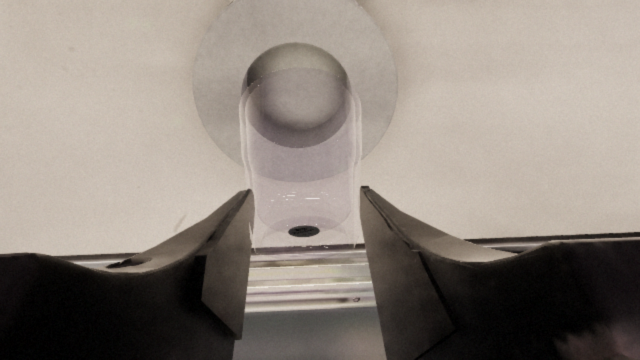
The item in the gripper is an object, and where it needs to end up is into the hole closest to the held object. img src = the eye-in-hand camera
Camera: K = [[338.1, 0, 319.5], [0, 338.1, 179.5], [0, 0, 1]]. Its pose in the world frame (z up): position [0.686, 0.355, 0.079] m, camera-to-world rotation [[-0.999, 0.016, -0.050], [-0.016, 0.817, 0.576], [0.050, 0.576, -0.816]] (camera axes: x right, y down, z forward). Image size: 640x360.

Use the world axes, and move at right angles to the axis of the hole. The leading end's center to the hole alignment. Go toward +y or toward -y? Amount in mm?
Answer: 1.6 mm +y
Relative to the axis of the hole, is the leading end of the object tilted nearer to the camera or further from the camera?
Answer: nearer
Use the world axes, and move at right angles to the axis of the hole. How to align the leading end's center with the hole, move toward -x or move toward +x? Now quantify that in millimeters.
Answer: 2.1 mm +x
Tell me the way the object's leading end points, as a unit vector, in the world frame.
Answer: [0.02, -0.42, -0.91]
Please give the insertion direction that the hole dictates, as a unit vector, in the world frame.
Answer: [0.00, 0.00, -1.00]
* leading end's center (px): x=300, y=114
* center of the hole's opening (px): x=297, y=100
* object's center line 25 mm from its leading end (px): x=302, y=153
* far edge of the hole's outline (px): x=297, y=148
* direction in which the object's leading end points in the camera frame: [-0.06, -0.86, 0.50]
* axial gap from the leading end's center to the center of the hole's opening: 23.7 mm
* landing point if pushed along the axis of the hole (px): x=300, y=97
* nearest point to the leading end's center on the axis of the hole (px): x=297, y=117
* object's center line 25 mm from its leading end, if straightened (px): x=301, y=136
